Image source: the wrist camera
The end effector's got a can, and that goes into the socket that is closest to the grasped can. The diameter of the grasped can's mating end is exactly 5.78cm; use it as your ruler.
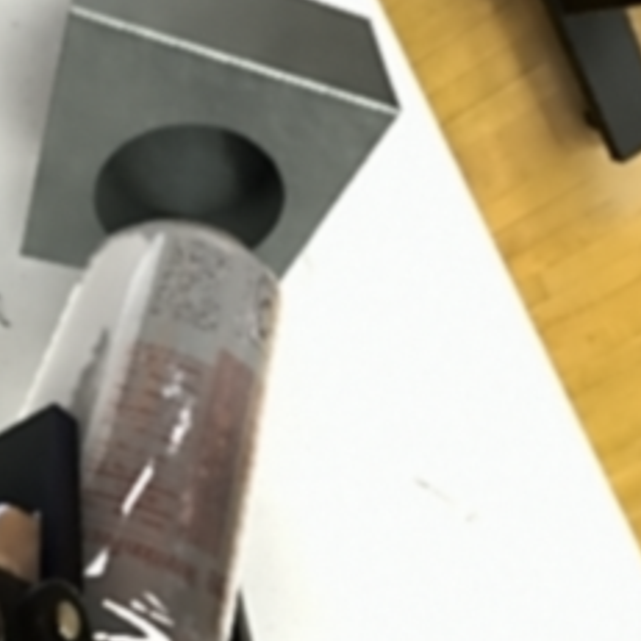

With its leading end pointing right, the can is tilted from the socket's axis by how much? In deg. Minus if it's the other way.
12.8
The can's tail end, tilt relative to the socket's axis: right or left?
Left
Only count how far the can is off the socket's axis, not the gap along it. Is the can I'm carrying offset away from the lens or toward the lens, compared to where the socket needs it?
It's offset away from the lens.
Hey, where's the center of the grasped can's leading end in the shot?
(189, 276)
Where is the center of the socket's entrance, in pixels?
(188, 204)
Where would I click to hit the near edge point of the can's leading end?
(188, 217)
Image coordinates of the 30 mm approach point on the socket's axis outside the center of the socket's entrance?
(188, 277)
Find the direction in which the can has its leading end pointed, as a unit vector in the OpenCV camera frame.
[0.25, -0.79, 0.57]
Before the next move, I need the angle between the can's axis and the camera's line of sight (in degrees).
51.1
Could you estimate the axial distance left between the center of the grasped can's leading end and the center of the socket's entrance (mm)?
25
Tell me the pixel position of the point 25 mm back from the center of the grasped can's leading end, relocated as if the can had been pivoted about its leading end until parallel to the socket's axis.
(189, 347)
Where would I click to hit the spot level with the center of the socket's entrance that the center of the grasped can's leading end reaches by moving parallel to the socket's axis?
(189, 215)
